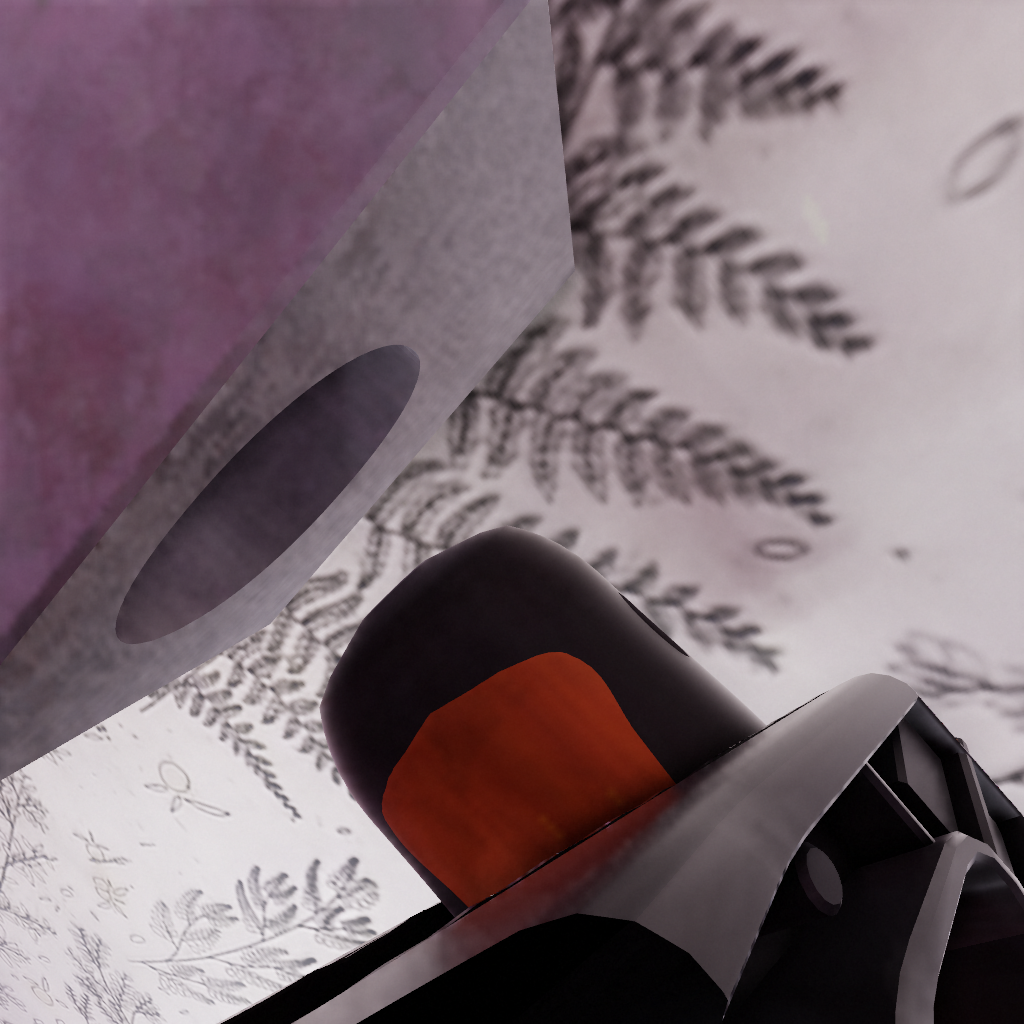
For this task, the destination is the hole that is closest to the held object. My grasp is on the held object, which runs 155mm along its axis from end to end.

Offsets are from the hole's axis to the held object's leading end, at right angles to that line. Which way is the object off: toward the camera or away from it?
Away from the camera, 2 mm.
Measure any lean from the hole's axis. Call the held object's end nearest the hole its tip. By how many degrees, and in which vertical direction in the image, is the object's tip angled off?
3° up
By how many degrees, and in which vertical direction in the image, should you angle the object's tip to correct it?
3° down
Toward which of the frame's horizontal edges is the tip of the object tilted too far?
Toward the top edge
